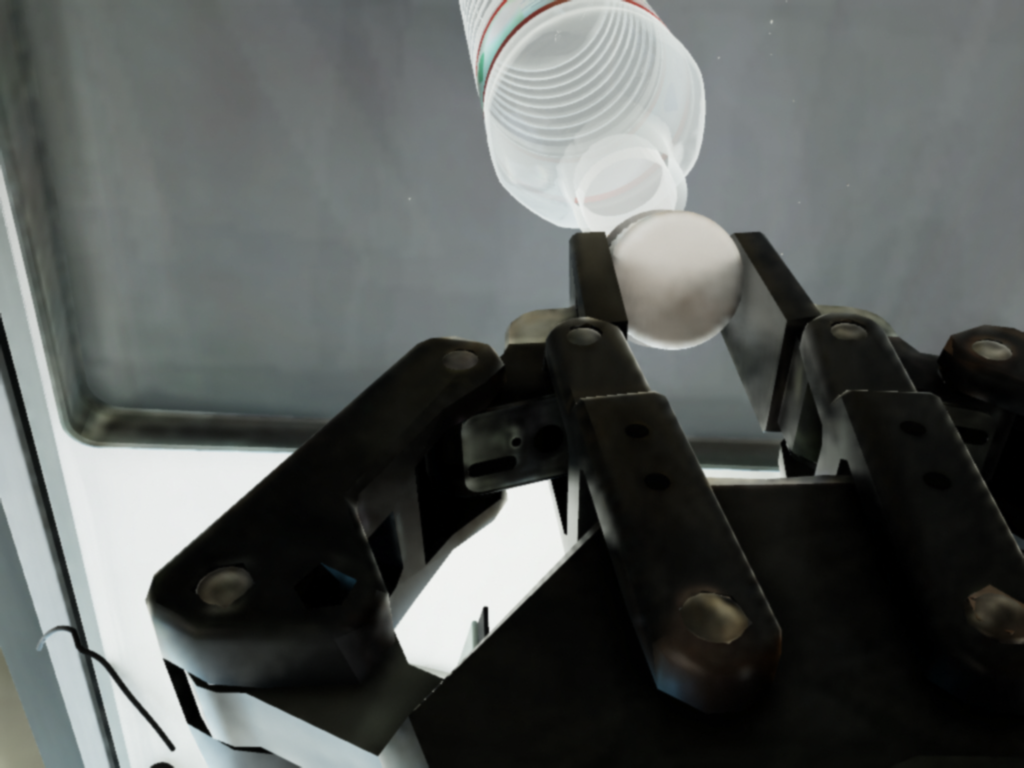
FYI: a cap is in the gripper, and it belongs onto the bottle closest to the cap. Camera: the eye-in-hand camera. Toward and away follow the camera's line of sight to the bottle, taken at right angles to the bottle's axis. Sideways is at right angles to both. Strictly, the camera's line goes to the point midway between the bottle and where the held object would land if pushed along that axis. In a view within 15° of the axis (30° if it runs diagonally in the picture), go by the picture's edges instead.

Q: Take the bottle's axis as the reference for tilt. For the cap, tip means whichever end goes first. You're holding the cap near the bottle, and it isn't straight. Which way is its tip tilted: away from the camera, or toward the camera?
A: away
